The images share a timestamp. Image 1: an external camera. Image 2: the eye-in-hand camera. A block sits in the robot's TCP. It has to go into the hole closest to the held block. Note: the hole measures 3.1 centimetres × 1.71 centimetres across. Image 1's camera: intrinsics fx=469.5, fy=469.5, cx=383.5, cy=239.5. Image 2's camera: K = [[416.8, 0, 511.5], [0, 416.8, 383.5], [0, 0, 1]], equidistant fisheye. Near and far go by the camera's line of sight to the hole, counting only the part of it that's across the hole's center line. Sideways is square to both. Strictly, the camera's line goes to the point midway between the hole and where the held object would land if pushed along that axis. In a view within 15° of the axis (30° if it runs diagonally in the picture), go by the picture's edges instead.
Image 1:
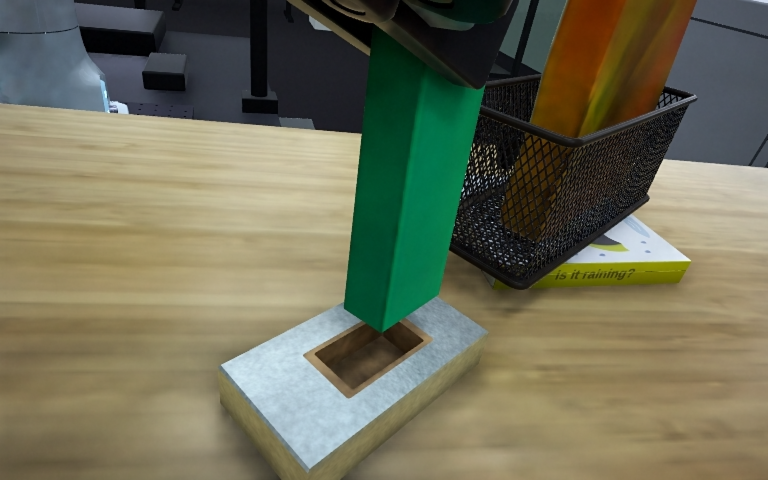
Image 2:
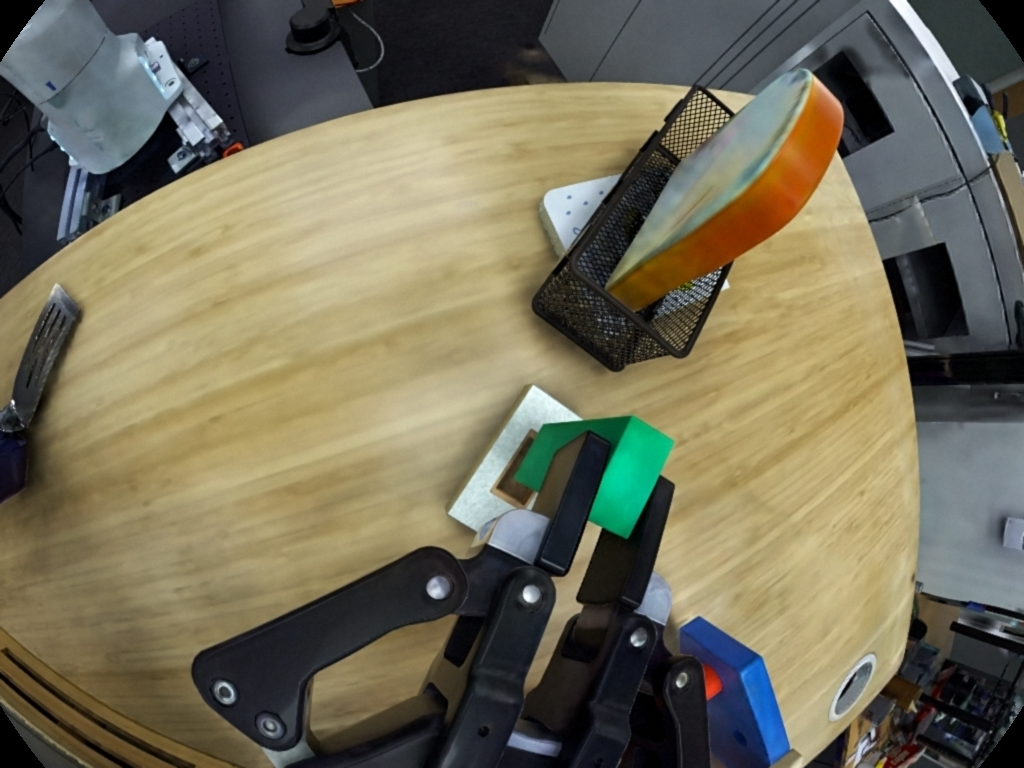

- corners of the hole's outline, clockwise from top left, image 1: [313, 353], [386, 311], [424, 340], [352, 390]
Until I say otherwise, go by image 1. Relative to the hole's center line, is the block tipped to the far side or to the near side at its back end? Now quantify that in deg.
4° to the far side
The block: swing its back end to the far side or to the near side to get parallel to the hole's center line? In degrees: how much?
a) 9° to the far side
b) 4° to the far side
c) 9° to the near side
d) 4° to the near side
d
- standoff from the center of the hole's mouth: 13.1 mm
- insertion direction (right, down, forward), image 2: [-0.20, 0.05, 0.98]
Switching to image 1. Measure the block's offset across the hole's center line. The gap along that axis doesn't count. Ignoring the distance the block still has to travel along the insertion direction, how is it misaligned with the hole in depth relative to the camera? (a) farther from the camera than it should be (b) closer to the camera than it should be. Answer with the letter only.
a
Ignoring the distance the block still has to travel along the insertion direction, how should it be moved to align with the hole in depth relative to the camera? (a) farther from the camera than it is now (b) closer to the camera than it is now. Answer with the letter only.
b
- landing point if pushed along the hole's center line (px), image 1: [387, 333]
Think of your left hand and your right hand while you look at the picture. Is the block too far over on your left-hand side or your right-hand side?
It's too far over on the right-hand side.
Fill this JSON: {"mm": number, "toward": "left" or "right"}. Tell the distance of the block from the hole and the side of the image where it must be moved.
{"mm": 4.2, "toward": "left"}
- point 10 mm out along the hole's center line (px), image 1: [375, 322]
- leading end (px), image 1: [393, 301]
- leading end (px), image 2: [542, 458]
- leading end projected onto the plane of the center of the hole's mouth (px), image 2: [534, 455]
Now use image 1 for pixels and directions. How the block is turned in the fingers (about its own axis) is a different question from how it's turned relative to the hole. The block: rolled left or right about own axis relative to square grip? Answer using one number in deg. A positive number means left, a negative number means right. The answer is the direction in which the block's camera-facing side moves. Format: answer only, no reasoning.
-1
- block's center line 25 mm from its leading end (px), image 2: [558, 461]
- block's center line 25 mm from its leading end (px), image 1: [405, 229]
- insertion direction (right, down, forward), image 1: [-0.14, 0.84, 0.53]
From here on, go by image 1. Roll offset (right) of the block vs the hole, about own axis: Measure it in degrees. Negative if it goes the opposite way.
+4
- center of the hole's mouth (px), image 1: [371, 346]
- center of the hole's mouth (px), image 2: [527, 470]
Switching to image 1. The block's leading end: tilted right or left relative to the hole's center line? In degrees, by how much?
1° right
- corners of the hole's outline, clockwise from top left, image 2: [530, 434], [558, 453], [524, 506], [495, 488]
